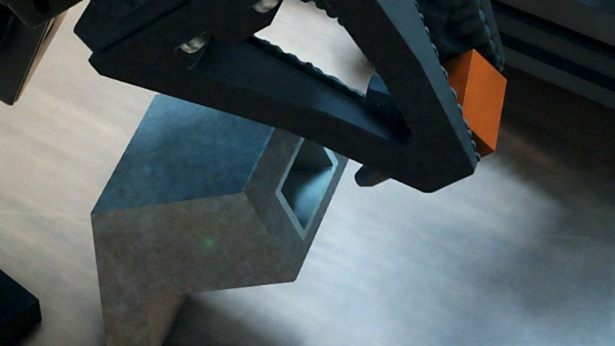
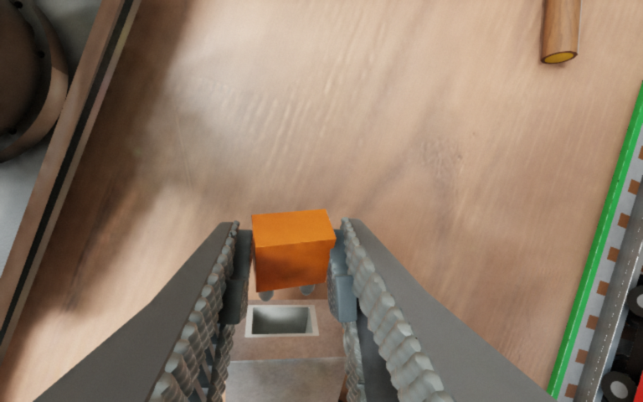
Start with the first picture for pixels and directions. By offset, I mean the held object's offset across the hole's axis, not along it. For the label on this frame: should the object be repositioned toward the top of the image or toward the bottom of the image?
Bottom
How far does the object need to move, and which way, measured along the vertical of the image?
3.0 mm toward the bottom
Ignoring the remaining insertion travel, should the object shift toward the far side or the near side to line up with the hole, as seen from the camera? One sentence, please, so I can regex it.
It should shift toward the far side.
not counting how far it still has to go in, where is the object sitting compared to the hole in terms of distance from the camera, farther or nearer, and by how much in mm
nearer, 2.2 mm
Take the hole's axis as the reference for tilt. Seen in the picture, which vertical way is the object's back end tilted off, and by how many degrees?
Up, 13.8°
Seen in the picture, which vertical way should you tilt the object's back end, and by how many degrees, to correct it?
Down, 13.8°
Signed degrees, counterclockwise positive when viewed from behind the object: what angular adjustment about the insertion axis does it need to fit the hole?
-8.0
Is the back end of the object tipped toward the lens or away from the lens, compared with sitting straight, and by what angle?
Toward the lens, 8.0°
